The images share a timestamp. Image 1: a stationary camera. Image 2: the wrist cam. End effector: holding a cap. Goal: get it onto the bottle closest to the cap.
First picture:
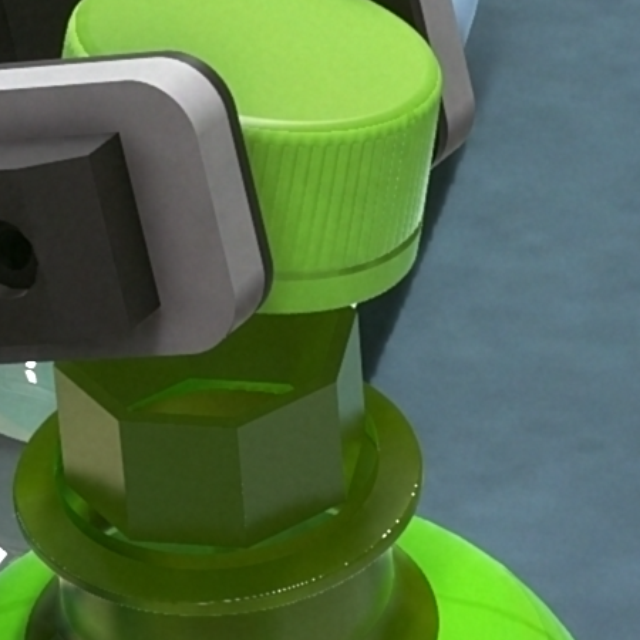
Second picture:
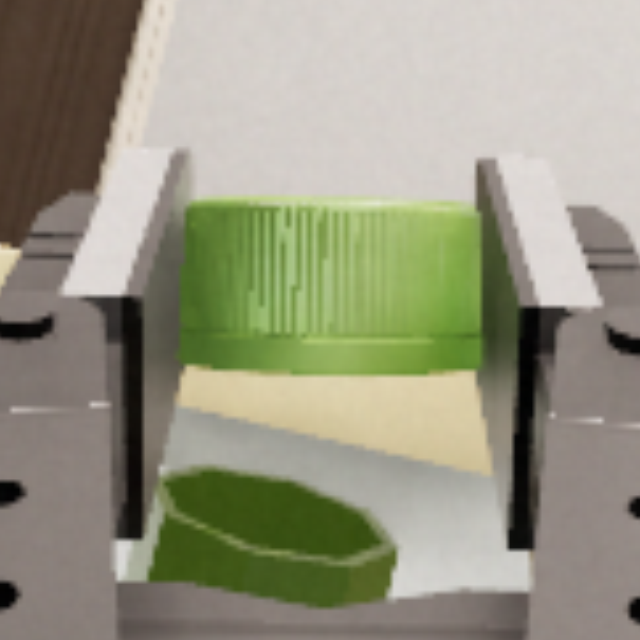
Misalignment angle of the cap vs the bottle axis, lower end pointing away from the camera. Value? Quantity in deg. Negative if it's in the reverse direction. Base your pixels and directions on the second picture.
-7
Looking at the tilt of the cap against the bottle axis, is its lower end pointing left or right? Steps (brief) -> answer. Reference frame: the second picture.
Lower end at [330, 363]
10 mm back along its center line: [331, 260]
If it were straight, that would be at [354, 263]
The difference has a component of 22.7 px left
At about 10.06 px/mm, that's 22.7 / 10.06 = 2.3 mm
Its upper end leans asin(2.3 / 10) = 13° that way, so its lower end points right
Answer: right
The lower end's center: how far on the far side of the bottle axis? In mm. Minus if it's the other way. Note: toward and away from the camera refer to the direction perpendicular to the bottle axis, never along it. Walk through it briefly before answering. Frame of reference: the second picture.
The second picture: lower end at [330, 363], bottle at [273, 512]
The first picture: lower end at [227, 220], bottle at [204, 337]
Let g be the gap along the axis, d the offset away from the second picture's camera, and s the offset to the right in the second picture
s ≈ 1.9 mm
In the second picture it looks 14.7 mm out along the axis: 0.96 g + 0.29 d = 14.7
In the first picture it looks 2.6 mm across the axis (right is positive): 0.85 d - 0.53 s = 2.6
Solving: g = 14.0 mm, d = 4.2 mm
Answer: 4.2
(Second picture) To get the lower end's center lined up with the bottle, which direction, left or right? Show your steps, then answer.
Lower end at [330, 363], bottle at [273, 512]
Gap along the axis ≈ 14.1 mm
Pushed straight on, it lands at [295, 504]
Its miss has a component of 20.0 px right
Scale that way ≈ 10.33 px/mm
Offset = 20.0 / 10.33 = 1.9 mm
Answer: left
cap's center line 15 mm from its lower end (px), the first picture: [256, 50]
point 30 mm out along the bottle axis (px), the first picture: [177, 28]
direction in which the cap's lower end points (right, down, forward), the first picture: [-0.16, 0.88, 0.45]
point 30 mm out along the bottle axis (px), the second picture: [348, 205]
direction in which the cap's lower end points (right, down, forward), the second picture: [-0.02, 0.98, -0.18]
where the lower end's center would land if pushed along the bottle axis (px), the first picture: [239, 363]
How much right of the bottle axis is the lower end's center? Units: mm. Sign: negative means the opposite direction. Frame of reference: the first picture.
2.6
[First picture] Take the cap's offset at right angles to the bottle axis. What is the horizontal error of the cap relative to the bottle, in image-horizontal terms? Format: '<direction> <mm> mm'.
right 2.6 mm
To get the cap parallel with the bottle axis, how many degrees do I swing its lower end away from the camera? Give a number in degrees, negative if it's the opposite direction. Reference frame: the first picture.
7
